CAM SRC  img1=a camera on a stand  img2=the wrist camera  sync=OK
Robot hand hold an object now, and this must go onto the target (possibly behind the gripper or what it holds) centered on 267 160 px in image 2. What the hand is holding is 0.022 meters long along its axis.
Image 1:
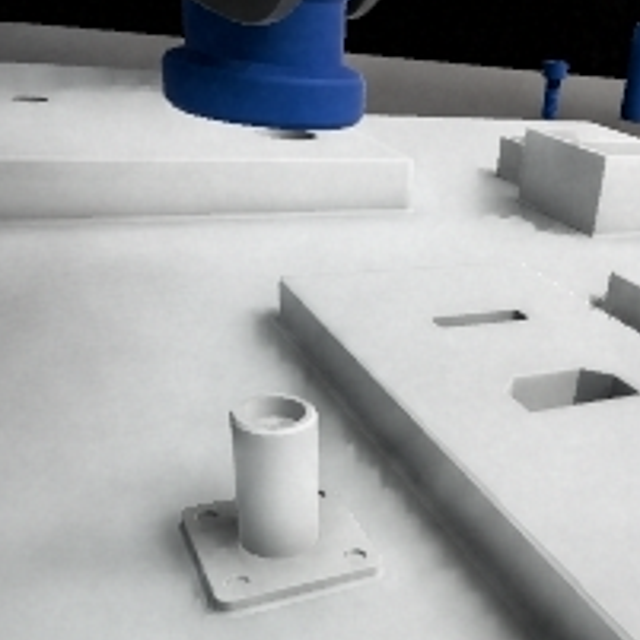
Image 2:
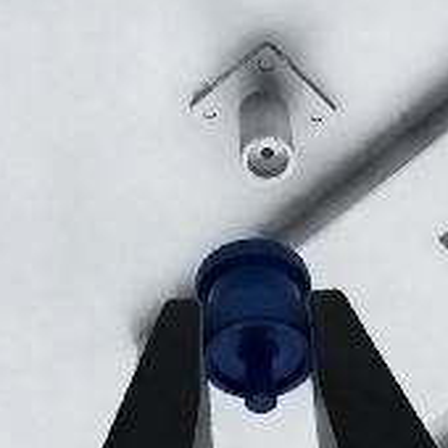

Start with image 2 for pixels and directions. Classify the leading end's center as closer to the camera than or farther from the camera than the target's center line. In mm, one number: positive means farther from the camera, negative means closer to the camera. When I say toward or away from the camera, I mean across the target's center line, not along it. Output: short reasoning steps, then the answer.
Image 2: leading end at x=252, y=282, target at x=267, y=160
Image 1: leading end at x=266, y=111, target at x=273, y=411
Let g be the gap along the axis, d the offset away from image 2's camera, and s the offset to the right in image 2
s ≈ -3.2 mm
In image 2 it looks 15.3 mm out along the axis: 0.5 g + 0.87 d + 0.02 s = 15.3
In image 1 it looks 22.7 mm out along the axis: 0.89 g - 0.18 d + 0.42 s = 22.7
Solving: g = 27.4 mm, d = 1.9 mm
=> 1.9

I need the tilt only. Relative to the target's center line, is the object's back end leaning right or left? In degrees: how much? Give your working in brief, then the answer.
Leading end at x=252, y=282
20 mm back along its center line: x=260, y=391
If it were straight, that would be at x=259, y=388
The difference has a component of 0.4 px right
At about 9.12 px/mm, that's 0.4 / 9.12 = 0.0 mm
Its back end leans asin(0.0 / 20) = 0° that way
=> 0 degrees
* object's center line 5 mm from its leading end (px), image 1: x=265, y=36
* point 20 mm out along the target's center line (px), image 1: x=264, y=200
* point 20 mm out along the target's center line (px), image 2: x=274, y=235
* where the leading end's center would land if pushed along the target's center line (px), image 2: x=246, y=172
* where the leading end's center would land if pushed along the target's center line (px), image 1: x=279, y=428
